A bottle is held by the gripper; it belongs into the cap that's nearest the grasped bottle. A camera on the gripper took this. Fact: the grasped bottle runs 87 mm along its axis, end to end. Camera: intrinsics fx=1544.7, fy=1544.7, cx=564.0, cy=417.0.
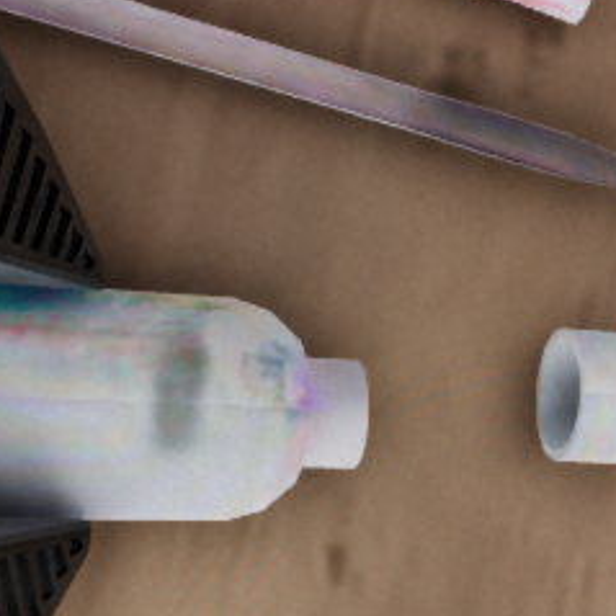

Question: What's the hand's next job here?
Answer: Move the bottle 4.5 mm toward the top of the picture and 1.9 mm to the near side. Then guide it straight in.
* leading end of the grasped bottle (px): [354, 414]
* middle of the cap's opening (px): [559, 394]
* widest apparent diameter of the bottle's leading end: 108 px
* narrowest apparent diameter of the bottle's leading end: 28 px
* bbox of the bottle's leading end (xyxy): [340, 360, 368, 468]
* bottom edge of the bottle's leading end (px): [352, 468]
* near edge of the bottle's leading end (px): [368, 415]
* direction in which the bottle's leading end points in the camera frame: [0.92, 0.04, 0.38]
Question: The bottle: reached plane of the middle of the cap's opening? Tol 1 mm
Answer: no
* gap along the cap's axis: 30.5 mm
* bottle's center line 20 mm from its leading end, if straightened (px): [212, 407]
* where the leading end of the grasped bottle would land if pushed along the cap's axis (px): [552, 424]
